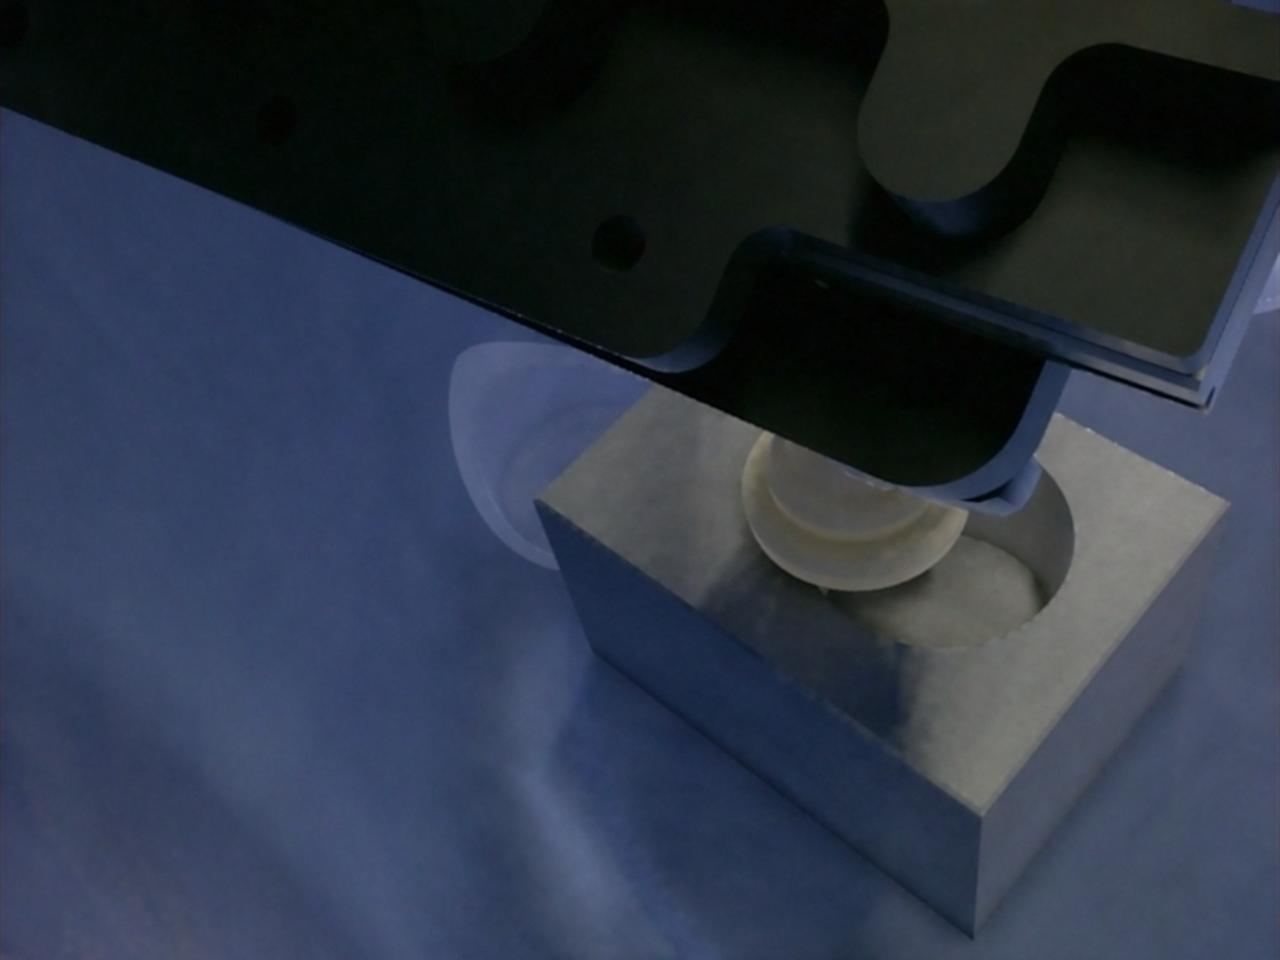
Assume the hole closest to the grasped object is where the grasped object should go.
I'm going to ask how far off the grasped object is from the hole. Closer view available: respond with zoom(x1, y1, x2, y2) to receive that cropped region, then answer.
zoom(560, 210, 1210, 860)
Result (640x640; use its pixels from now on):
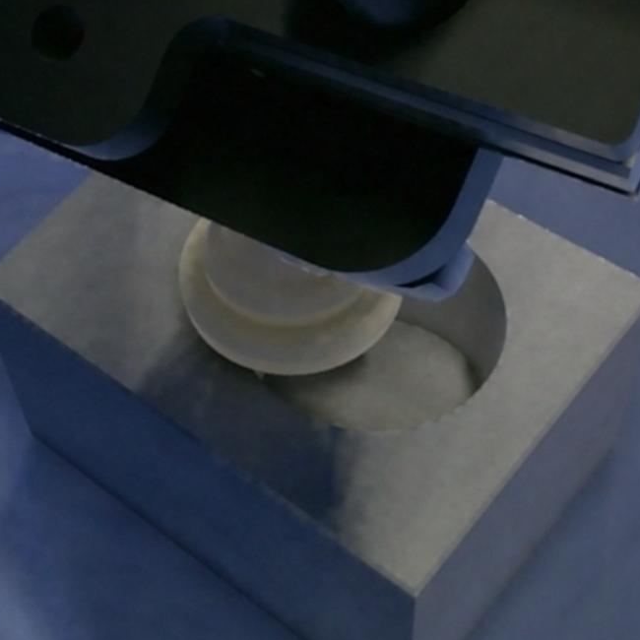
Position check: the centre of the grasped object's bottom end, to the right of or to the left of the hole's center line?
Left
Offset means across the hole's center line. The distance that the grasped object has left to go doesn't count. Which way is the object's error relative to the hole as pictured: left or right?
Left
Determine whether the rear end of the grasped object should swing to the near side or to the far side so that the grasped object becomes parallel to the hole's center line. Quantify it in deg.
1° to the far side
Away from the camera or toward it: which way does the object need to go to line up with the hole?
toward
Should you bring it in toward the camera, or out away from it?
In toward the camera
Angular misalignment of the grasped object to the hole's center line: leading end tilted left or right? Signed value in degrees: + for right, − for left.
0
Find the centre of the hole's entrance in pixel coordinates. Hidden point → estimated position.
(370,316)
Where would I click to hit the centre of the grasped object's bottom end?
(292,282)
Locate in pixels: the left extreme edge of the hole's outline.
(239,320)
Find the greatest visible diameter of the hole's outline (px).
267
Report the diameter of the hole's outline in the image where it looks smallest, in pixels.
217
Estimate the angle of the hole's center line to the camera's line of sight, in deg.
34
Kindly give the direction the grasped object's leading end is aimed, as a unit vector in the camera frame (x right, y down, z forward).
[0.17, 0.57, 0.80]
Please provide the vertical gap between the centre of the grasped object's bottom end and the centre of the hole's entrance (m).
0.004
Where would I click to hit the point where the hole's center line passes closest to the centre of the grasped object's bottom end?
(370,298)
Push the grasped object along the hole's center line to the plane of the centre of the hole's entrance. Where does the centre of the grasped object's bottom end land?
(293,299)
